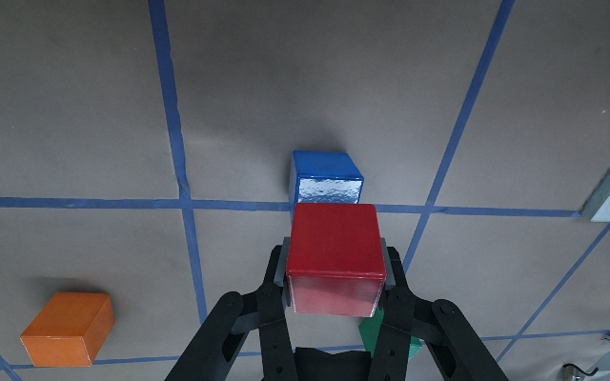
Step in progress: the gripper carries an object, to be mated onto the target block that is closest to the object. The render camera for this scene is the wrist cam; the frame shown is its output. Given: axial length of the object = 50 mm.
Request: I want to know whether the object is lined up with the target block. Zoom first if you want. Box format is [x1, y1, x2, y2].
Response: [200, 130, 420, 350]
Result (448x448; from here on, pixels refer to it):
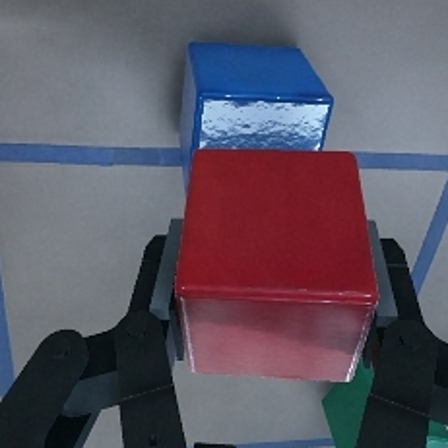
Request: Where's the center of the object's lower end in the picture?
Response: [271, 197]
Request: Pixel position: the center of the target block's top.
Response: [258, 155]
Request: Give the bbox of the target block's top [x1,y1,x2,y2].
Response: [187, 92, 336, 209]
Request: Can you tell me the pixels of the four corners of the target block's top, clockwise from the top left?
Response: [198, 92], [336, 98], [309, 209], [187, 207]
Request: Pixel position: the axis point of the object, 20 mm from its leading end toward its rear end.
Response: [271, 248]
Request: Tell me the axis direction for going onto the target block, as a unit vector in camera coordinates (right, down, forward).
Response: [-0.11, -0.50, 0.86]
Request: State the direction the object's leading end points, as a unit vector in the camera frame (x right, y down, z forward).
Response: [0.07, -0.68, 0.73]
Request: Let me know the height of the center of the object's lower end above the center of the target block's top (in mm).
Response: 22.3
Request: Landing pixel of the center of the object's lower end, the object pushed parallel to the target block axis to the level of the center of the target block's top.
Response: [258, 160]
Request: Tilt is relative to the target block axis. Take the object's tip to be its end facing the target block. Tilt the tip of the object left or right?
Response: Left
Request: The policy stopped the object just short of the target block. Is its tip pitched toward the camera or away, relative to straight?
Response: Its tip is pitched toward the camera.
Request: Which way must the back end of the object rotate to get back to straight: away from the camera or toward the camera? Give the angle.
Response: Toward the camera, 10°
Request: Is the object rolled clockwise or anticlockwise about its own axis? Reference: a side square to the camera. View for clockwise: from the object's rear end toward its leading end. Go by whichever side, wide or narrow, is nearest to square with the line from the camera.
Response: Clockwise
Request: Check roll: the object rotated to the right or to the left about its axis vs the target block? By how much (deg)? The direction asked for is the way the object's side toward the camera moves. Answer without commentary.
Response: 9° left
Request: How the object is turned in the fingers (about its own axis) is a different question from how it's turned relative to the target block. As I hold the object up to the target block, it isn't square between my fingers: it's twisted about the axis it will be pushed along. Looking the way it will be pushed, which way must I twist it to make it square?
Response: Counterclockwise
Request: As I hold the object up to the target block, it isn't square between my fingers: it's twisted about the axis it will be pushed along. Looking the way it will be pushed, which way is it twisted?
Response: Clockwise
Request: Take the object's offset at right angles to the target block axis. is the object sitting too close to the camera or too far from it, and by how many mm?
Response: too far from the camera, 1.9 mm
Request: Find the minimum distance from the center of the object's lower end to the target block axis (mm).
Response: 2.0
